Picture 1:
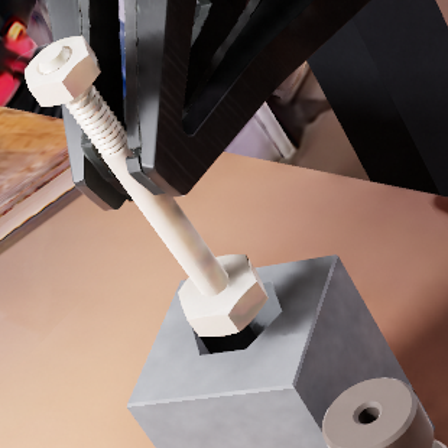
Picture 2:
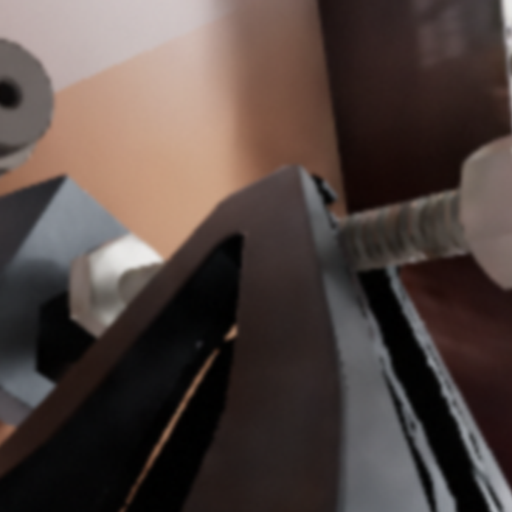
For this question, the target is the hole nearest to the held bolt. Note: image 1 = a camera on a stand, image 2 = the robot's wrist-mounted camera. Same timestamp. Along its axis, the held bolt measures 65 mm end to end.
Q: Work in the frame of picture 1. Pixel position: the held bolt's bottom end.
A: (230, 306)

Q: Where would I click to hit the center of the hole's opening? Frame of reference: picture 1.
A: (235, 318)

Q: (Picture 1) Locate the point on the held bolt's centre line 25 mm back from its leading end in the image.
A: (167, 218)

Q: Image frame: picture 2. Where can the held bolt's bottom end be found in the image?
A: (109, 293)

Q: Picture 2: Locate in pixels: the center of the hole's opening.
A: (87, 339)

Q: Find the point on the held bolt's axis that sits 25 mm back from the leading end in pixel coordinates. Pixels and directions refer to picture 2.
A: (220, 270)

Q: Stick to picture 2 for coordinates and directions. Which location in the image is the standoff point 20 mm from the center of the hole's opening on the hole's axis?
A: (157, 346)

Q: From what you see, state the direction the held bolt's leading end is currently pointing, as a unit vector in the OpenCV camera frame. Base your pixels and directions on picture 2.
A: [-0.60, 0.08, 0.80]

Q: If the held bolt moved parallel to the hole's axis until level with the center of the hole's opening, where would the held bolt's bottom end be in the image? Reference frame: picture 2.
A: (83, 293)

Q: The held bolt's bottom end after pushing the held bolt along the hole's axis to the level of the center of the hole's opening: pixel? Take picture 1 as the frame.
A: (249, 336)

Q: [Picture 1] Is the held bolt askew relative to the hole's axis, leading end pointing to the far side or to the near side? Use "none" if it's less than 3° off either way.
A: far side

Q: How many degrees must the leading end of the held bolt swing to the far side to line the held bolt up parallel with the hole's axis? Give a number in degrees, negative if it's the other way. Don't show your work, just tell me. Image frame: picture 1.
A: -6

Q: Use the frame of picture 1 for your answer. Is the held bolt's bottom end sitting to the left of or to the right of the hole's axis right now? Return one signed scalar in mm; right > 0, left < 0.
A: 0.3

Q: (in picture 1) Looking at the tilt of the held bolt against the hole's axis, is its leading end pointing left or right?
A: right

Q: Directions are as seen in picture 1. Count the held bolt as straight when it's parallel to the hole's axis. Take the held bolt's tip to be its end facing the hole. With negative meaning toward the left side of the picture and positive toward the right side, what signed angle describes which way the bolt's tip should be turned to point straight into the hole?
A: -3°

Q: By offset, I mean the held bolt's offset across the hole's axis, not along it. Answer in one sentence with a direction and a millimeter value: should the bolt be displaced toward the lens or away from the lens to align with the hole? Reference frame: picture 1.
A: It should be displaced 7.7 mm away from the lens.

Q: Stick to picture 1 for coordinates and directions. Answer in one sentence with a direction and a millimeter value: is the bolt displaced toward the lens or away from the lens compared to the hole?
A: It is displaced 7.7 mm toward the lens.

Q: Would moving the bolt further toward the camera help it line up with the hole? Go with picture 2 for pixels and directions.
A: No

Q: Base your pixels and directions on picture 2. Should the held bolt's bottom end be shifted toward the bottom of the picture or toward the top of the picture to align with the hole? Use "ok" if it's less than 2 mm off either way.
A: down

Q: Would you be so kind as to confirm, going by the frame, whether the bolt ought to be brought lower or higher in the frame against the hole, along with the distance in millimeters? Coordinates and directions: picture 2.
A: Lower, 7.6 mm
